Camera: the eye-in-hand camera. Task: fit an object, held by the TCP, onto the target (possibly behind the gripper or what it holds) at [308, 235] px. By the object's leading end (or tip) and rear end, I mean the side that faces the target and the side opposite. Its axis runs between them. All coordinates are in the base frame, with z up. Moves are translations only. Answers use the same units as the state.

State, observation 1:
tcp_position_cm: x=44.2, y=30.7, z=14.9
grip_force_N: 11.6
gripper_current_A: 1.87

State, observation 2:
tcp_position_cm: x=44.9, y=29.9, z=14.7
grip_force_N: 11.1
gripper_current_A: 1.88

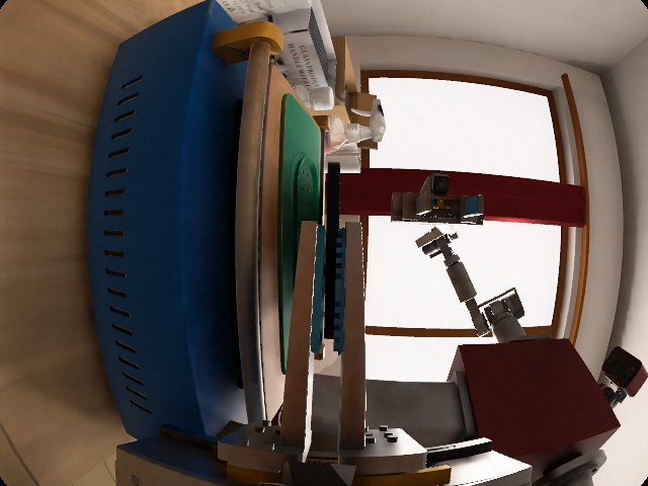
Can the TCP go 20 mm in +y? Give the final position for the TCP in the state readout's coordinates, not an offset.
x=44.9, y=31.9, z=14.7

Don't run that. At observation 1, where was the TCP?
x=44.2, y=30.7, z=14.9
